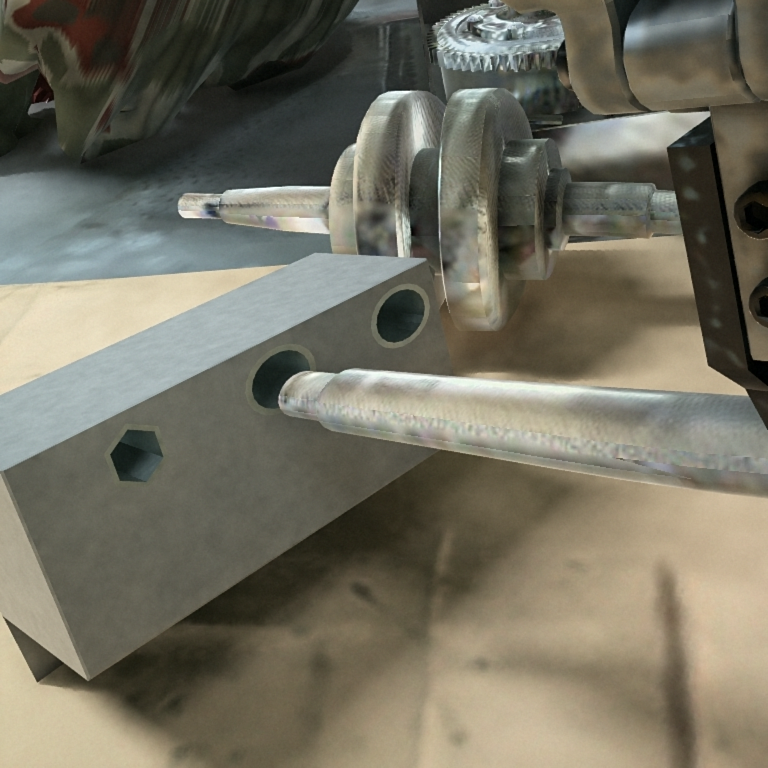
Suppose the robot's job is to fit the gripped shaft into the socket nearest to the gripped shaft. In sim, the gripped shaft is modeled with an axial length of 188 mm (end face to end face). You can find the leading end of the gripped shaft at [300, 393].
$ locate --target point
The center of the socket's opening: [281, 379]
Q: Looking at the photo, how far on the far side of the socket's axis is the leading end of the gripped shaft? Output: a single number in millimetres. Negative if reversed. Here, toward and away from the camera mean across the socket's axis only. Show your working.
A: Leading end at [300, 393], socket at [281, 379]
Gap along the axis ≈ 16.6 mm
Pushed straight in, it lands at [257, 383]
Its miss has a component of 22.6 px towards the camera
Scale that way ≈ 3.51 px/mm
Offset = 22.6 / 3.51 = 6.4 mm
Final answer: -6.4
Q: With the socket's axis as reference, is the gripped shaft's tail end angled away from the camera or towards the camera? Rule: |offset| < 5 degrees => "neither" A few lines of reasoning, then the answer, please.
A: Leading end at [300, 393]
50 mm back along its center line: [464, 413]
If it were straight, that would be at [466, 430]
The difference has a component of 5.8 px towards the camera
At about 3.77 px/mm, that's 5.8 / 3.77 = 1.5 mm
Its tail end leans asin(1.5 / 50) = 2° that way, so its leading end points away from the camera
Final answer: neither
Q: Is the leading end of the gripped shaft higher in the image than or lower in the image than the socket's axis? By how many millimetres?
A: Lower, 2.2 mm
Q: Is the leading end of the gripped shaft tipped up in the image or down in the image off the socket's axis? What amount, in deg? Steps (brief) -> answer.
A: Leading end at [300, 393]
50 mm back along its center line: [464, 413]
If it were straight, that would be at [466, 430]
The difference has a component of 16.3 px up in the image
At about 5.53 px/mm, that's 16.3 / 5.53 = 2.9 mm
Its tail end leans asin(2.9 / 50) = 3° that way, so its leading end points down in the image
Final answer: Down, 3 degrees
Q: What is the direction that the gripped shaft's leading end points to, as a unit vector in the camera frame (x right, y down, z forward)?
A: [-0.65, -0.06, 0.76]
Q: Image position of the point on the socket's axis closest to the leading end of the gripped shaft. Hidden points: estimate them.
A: [325, 388]
